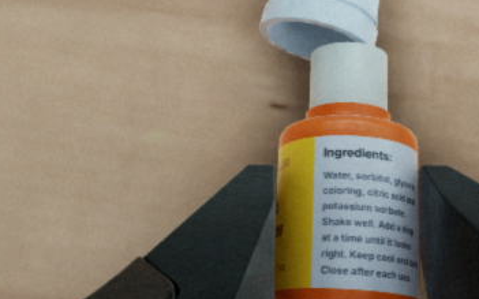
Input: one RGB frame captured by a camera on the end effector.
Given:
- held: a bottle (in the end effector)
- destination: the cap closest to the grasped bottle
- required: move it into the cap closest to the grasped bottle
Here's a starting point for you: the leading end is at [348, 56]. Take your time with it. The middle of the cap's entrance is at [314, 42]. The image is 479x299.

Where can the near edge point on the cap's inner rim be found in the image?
[318, 25]
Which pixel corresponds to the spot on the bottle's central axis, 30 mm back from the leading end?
[345, 270]
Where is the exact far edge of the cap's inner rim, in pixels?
[311, 58]
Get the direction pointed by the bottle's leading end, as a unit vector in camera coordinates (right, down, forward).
[0.07, -0.93, 0.36]
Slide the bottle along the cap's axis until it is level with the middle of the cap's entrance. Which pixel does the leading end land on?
[351, 46]
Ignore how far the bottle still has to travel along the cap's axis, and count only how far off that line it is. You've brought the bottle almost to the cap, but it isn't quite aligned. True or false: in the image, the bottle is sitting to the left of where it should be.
False
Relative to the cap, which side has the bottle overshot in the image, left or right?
Right
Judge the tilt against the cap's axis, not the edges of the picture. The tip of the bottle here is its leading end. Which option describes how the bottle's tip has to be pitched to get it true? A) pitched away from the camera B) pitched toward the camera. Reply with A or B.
B
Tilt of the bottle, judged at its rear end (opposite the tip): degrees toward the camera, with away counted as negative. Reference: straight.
3°
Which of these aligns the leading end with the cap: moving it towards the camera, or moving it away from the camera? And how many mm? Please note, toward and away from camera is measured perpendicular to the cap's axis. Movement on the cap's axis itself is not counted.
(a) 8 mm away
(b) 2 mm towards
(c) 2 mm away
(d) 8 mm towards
c
